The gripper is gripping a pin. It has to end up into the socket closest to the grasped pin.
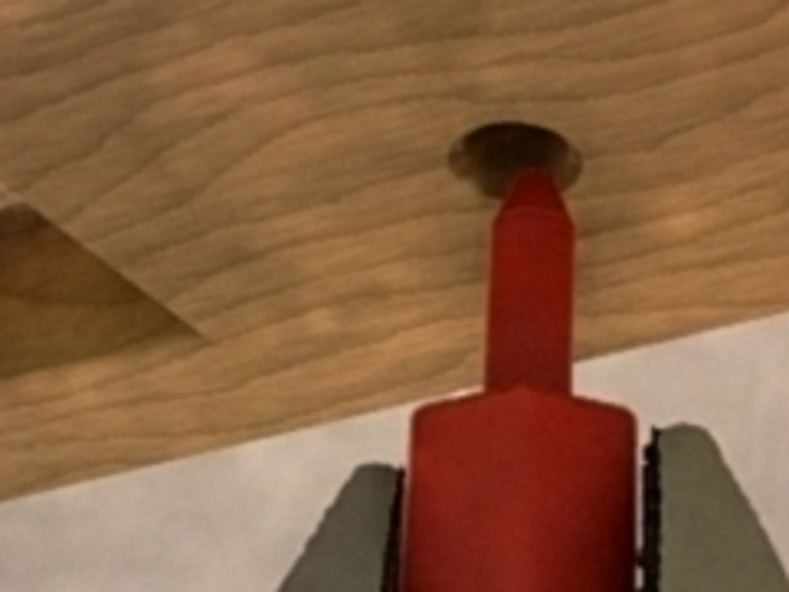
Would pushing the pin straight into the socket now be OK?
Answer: Not yet. Swing the pin's tail end 7° towards the camera, pivoting on its leading end. Move the pin 1.7 mm left. Then push it straight in.
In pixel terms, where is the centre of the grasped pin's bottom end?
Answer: (535, 176)
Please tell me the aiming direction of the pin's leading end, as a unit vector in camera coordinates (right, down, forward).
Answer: [-0.01, -0.90, 0.44]
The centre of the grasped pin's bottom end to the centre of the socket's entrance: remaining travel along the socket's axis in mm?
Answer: 1.2 mm
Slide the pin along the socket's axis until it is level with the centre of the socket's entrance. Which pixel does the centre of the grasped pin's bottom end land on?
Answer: (535, 164)
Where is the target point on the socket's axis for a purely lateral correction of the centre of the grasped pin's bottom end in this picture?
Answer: (514, 174)
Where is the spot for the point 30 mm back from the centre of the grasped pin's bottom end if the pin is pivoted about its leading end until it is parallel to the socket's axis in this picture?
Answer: (516, 506)
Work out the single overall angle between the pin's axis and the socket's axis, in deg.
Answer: 7°
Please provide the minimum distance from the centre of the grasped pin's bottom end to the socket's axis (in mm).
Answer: 1.7 mm
